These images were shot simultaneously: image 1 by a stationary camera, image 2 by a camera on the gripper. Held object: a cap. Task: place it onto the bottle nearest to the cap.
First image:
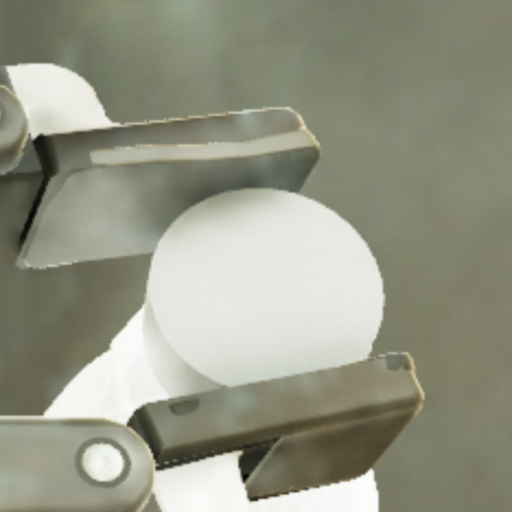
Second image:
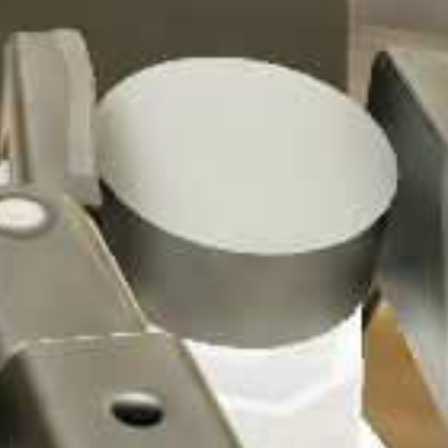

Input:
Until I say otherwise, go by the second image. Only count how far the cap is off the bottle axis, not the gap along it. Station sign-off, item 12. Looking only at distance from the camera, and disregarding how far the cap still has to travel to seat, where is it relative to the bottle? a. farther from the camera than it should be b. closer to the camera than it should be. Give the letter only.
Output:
a

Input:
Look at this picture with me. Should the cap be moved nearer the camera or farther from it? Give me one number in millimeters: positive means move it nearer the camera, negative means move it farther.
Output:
+7.1 mm

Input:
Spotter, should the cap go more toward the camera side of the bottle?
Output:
Yes

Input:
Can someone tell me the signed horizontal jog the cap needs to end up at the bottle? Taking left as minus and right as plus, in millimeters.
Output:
+2.8 mm

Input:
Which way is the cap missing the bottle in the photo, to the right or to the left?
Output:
It's missing it to the left.

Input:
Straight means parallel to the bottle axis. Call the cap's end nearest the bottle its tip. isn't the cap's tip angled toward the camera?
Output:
yes

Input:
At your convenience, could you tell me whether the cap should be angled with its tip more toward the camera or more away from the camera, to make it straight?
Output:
Away
